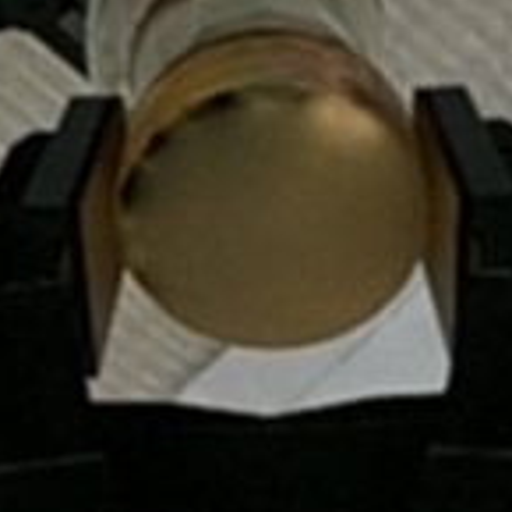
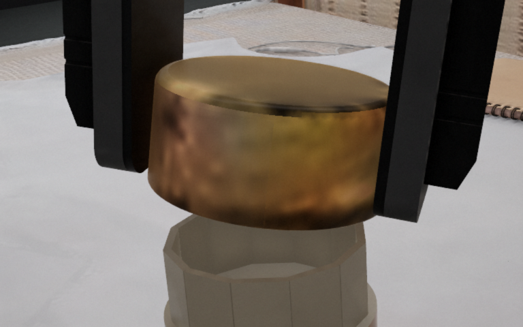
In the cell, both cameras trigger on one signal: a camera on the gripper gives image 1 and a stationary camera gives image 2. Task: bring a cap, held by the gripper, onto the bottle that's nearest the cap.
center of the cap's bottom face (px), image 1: x=271, y=160
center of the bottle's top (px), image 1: x=265, y=124
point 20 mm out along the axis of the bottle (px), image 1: x=287, y=180
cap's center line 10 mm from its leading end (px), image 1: x=271, y=197
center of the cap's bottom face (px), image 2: x=267, y=185
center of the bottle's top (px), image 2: x=264, y=234
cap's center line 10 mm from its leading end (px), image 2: x=273, y=129
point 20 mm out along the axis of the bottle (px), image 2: x=256, y=123
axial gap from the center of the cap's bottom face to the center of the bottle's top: 8 mm
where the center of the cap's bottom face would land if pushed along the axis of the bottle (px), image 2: x=271, y=229
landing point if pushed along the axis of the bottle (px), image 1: x=263, y=139
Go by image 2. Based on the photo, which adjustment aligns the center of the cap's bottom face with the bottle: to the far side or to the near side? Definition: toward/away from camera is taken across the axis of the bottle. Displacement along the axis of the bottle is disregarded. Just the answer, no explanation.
near side
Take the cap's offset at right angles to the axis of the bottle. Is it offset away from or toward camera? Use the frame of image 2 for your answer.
Away
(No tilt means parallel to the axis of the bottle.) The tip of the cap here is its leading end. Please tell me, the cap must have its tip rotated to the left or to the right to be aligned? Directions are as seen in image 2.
To the right.
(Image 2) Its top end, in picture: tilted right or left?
right
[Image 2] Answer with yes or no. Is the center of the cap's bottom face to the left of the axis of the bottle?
no
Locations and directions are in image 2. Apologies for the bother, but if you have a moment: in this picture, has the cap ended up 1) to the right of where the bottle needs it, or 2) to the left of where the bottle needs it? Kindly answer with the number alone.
1
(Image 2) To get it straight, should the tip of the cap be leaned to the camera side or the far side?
Lean it 3° to the far side.
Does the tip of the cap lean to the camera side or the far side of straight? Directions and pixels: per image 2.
It leans to the camera side, by 3°.
